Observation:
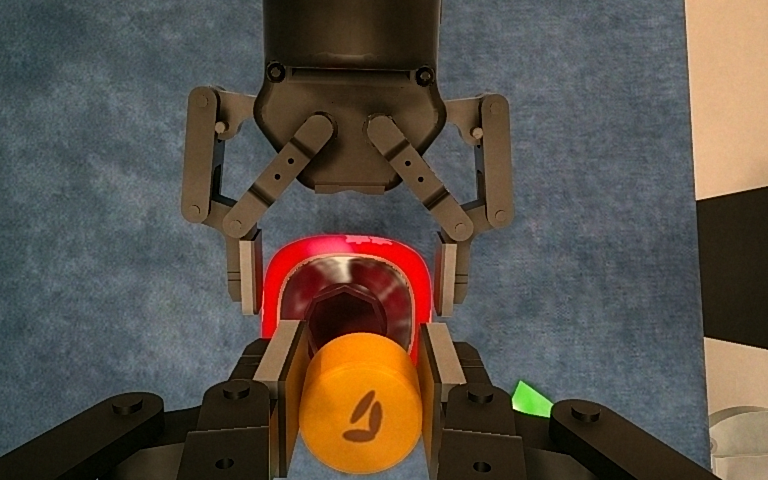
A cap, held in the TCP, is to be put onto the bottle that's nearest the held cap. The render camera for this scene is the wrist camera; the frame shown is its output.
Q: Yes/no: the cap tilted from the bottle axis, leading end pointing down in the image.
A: no
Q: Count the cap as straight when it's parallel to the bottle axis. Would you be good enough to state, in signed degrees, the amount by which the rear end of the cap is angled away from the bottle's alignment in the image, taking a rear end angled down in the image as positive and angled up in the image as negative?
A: +16.9°
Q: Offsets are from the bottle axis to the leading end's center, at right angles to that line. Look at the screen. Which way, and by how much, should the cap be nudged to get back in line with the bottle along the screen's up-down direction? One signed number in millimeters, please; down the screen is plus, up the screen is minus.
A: -13.3 mm
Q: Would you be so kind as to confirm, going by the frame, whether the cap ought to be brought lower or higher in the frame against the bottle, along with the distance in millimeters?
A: Higher, 13.3 mm
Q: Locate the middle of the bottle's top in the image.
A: x=343, y=330
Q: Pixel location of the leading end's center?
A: x=361, y=385
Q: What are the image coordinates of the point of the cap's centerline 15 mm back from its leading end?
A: x=361, y=415
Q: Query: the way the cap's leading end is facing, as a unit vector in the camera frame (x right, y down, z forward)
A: [-0.03, -0.24, 0.97]
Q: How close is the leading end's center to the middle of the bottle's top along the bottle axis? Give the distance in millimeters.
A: Can't tell exactly from nearly end-on: roughly 0 to 17 mm. A side view would help.
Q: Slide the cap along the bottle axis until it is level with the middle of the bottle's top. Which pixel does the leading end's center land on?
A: x=361, y=377
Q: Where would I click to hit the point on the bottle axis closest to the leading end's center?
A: x=342, y=335
